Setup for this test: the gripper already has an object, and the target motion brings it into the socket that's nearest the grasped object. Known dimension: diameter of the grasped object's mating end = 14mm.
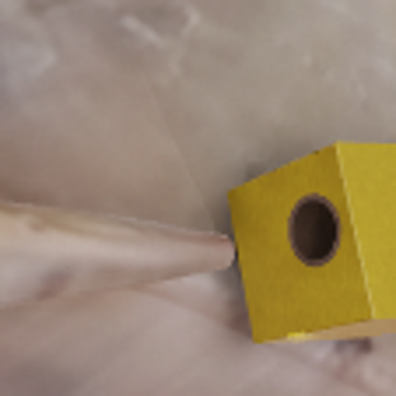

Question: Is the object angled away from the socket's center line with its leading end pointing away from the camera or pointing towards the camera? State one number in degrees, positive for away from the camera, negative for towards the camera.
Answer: 0

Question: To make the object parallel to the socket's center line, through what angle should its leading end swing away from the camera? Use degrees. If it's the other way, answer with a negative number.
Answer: 0

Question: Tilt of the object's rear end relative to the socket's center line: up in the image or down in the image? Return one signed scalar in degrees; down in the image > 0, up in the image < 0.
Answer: 0

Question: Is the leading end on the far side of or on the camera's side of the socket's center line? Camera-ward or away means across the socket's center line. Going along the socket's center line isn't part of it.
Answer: far side

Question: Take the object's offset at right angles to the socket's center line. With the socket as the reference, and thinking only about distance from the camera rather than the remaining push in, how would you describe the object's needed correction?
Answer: Closer to the camera
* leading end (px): x=229, y=251
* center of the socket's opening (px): x=313, y=230
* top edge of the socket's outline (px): x=312, y=200
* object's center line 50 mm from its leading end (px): x=58, y=253
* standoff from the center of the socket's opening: 26 mm
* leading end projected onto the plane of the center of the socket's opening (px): x=309, y=250
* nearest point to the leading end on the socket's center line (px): x=233, y=230
